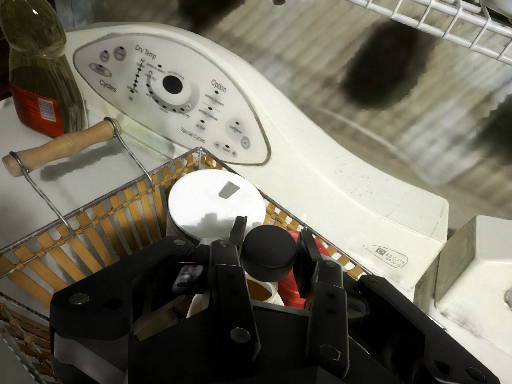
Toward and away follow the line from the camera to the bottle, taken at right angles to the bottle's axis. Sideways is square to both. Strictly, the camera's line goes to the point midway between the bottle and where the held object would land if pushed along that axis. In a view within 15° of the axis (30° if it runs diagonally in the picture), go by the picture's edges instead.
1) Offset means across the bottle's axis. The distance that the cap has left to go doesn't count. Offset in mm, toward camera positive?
-6.8 mm

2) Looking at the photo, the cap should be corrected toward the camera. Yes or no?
Yes

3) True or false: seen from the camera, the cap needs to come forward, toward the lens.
True

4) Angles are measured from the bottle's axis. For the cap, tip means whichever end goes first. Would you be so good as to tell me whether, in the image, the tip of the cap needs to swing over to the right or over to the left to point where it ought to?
It needs to swing 6° over to the left.

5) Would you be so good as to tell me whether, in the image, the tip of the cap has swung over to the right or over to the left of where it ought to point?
It has swung 6° over to the right.
